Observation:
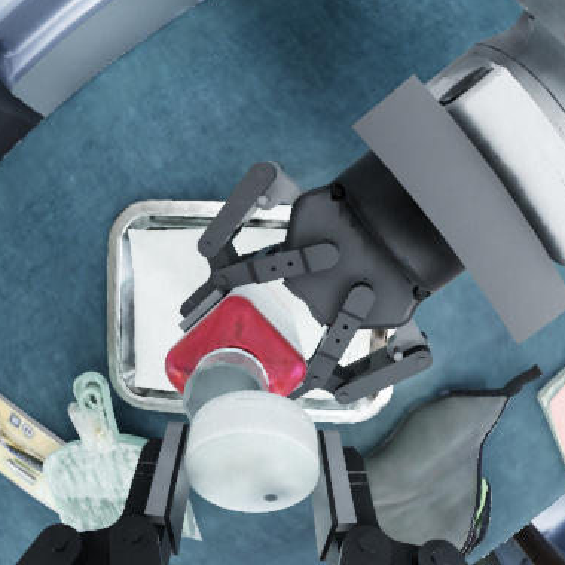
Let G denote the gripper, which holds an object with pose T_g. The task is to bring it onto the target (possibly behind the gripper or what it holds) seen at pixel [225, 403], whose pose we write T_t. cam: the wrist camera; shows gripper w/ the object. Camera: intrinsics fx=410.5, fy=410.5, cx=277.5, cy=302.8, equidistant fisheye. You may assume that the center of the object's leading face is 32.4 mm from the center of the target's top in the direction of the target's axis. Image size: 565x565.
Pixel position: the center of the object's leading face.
x=253, y=436
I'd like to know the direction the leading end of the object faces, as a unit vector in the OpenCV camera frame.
[-0.01, -0.47, 0.88]
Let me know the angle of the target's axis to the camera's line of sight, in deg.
23
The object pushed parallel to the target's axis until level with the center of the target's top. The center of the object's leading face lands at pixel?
x=256, y=399
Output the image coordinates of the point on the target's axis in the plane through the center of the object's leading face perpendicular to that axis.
x=215, y=440
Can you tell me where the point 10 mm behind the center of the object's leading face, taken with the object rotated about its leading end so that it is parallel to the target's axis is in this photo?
x=252, y=450
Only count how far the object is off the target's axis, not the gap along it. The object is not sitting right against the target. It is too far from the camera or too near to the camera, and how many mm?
Too near to the camera, by 4 mm.
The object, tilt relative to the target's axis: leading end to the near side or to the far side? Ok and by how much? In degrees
20° to the near side
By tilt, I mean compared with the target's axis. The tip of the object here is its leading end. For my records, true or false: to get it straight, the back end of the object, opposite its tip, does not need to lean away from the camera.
True
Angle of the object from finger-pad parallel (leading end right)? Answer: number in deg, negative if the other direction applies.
+1
